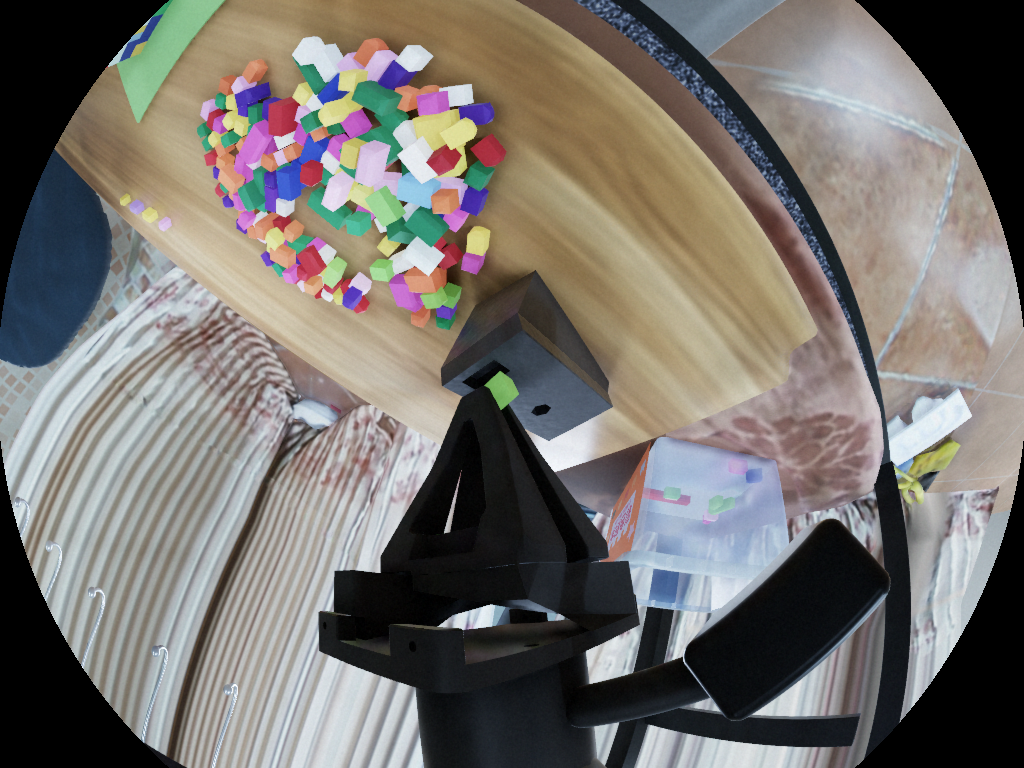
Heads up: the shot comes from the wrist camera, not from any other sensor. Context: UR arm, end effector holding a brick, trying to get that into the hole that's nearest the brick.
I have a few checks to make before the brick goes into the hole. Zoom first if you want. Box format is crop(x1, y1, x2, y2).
crop(440, 330, 550, 440)
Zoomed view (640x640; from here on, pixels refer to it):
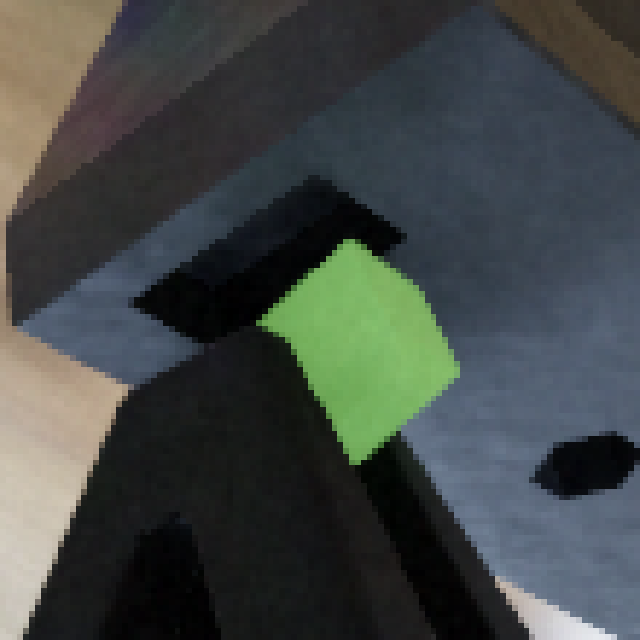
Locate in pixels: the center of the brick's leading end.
(305,335)
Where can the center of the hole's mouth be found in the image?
(267,270)
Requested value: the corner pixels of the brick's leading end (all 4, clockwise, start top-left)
(192,382), (349,237), (419,287), (264,426)
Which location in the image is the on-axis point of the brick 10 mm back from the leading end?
(344,426)
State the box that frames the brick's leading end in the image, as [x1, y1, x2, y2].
[192, 237, 419, 426]
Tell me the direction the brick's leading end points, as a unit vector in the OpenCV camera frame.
[-0.31, -0.63, 0.71]
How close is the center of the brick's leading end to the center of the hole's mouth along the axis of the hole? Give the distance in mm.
6.8 mm
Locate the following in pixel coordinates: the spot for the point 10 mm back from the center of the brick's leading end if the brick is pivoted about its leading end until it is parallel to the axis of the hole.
(325,447)
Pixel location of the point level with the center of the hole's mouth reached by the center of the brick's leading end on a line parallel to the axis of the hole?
(293,264)
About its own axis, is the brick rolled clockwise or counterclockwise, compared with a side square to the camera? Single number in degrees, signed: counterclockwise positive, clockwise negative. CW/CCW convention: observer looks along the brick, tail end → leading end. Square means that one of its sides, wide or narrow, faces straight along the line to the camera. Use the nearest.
+26
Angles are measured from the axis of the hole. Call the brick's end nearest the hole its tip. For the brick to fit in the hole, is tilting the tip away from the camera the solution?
No
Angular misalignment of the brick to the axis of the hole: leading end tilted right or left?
Left
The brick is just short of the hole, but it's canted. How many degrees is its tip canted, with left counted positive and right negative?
+9°
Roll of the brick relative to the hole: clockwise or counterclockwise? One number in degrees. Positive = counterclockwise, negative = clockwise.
-1
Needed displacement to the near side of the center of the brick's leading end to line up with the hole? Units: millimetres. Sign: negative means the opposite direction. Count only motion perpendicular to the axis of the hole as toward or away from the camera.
-0.2
